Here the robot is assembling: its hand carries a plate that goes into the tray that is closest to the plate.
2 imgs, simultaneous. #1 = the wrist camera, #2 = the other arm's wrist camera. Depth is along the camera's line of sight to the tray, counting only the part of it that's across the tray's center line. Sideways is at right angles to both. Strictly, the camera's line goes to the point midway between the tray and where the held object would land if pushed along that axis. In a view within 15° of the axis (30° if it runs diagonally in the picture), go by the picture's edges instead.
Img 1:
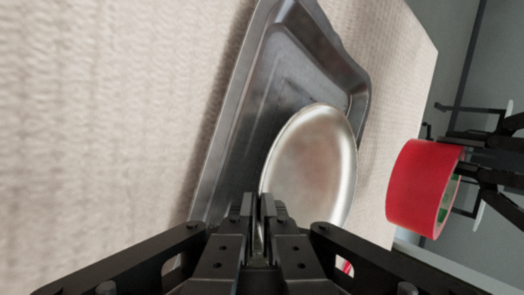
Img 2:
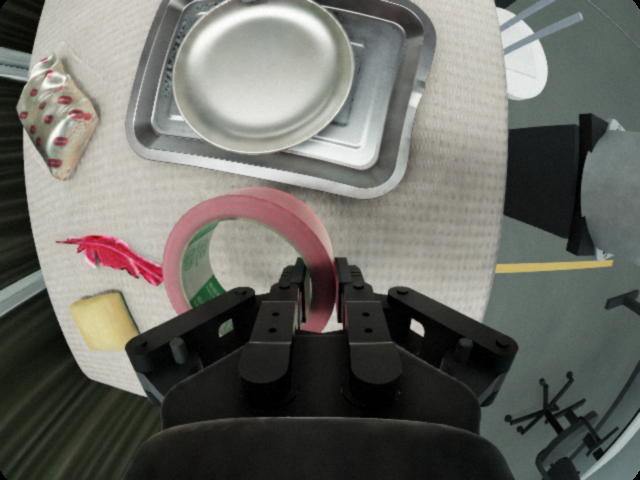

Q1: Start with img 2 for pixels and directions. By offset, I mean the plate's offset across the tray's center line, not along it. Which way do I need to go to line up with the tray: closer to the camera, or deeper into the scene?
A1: Deeper into the scene.

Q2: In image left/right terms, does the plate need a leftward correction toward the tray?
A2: No

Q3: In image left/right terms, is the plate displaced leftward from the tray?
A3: Yes

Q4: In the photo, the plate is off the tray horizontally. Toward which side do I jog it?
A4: The right side

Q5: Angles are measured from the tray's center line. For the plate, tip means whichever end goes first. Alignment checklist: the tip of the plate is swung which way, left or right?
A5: left

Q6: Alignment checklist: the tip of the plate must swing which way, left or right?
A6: right
